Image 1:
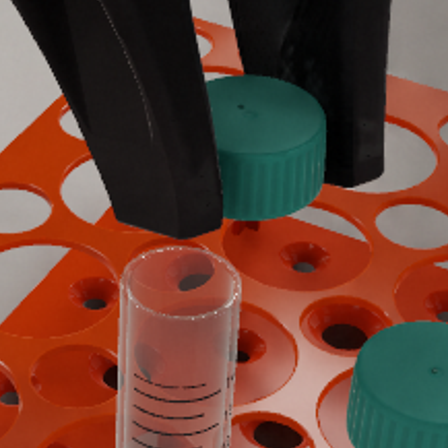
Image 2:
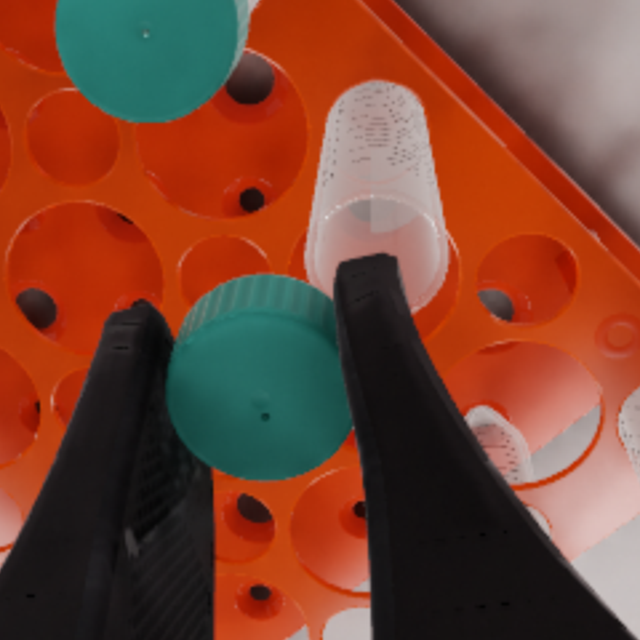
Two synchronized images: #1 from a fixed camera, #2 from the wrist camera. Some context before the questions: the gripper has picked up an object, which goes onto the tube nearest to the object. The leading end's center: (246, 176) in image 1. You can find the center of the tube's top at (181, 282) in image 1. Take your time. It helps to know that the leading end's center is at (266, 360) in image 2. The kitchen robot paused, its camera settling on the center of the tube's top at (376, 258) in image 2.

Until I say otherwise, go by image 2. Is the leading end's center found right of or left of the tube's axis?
left

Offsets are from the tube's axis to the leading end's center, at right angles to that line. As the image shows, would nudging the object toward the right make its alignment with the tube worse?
No

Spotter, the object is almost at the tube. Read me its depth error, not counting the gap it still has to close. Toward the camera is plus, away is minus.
-10.3 mm

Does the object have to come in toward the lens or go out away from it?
in

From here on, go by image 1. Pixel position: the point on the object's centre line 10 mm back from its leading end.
(249, 116)

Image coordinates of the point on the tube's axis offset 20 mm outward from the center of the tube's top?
(187, 164)

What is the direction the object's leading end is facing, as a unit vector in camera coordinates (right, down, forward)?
[-0.01, 0.83, 0.55]

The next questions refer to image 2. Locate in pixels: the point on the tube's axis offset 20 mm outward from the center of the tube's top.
(376, 321)

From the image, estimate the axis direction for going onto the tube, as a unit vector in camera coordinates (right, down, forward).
[0.18, -0.43, 0.89]

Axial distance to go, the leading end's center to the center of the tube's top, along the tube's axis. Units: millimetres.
9.4 mm

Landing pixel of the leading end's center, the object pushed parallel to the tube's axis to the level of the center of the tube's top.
(272, 329)

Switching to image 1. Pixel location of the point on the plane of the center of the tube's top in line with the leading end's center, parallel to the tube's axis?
(242, 229)

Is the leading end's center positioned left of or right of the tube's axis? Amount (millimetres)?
right, 8.1 mm
